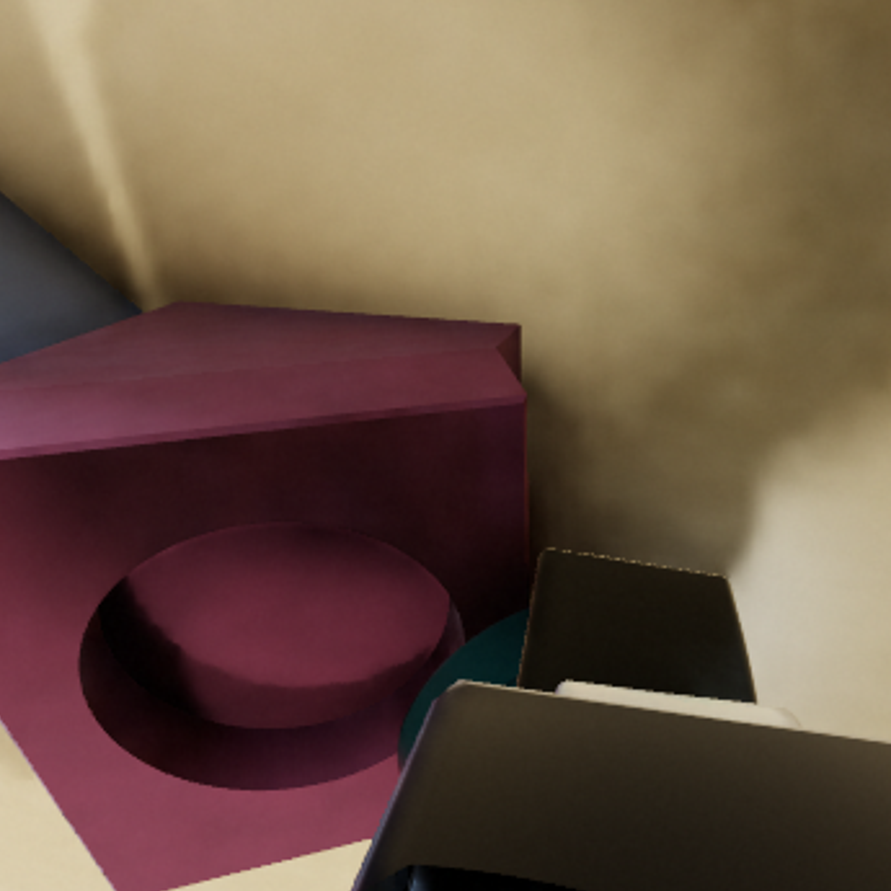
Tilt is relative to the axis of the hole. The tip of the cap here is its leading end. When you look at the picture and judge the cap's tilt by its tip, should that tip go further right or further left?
The tip should go further right.
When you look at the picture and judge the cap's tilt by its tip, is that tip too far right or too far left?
The tip is too far left.
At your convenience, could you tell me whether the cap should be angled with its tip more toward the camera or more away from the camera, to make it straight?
Away
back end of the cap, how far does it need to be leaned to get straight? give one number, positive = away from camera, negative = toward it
-2°
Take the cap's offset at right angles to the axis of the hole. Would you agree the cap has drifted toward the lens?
No
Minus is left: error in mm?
29.3 mm
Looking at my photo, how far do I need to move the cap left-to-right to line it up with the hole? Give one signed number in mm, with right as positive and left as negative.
-29.3 mm
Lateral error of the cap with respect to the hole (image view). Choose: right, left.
Right
